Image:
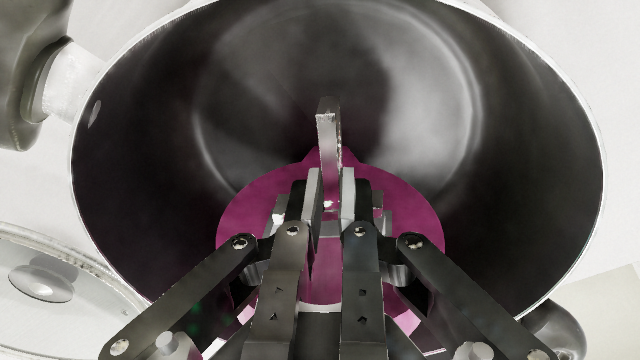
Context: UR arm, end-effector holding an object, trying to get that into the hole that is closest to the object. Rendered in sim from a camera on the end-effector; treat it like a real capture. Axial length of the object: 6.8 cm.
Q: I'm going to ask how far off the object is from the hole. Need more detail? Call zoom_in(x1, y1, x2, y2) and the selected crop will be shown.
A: zoom_in(170, 70, 390, 290)
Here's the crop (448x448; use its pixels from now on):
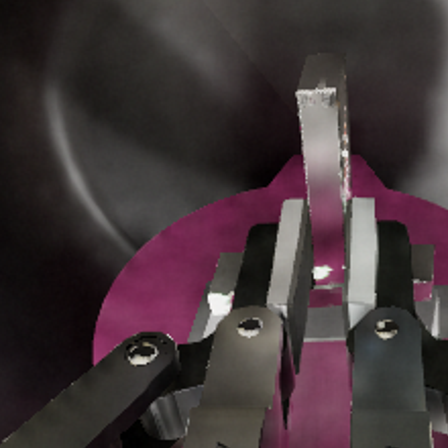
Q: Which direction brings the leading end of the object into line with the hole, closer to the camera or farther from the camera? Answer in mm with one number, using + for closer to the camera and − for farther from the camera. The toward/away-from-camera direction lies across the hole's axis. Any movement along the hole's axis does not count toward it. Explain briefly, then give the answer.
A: Leading end at (325, 289), hole at (325, 313)
Gap along the axis ≈ 8.8 mm
Pushed straight in, it lands at (324, 313)
Its miss has a component of 0.4 px farther from the camera
Scale that way ≈ 2.7 px/mm
Offset = 0.4 / 2.7 = 0.1 mm
Answer: 0.1
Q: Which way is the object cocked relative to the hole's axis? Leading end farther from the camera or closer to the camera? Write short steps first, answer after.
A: If it were straight, the object would be seen about 46° from end-on
It's seen about 39° from end-on
Its rear end leans 46 - 39 = 7° closer to the camera, so its leading end points farther from the camera
Answer: Farther
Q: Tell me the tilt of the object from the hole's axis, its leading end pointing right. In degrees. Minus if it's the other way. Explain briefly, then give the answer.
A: Leading end at (325, 289)
50 mm back along its center line: (307, 141)
If it were straight, that would be at (328, 125)
The difference has a component of 19.7 px left
At about 4.63 px/mm, that's 19.7 / 4.63 = 4.3 mm
Its rear end leans asin(4.3 / 50) = 5° that way, so its leading end points right
Answer: 5
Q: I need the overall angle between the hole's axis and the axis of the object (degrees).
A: 8
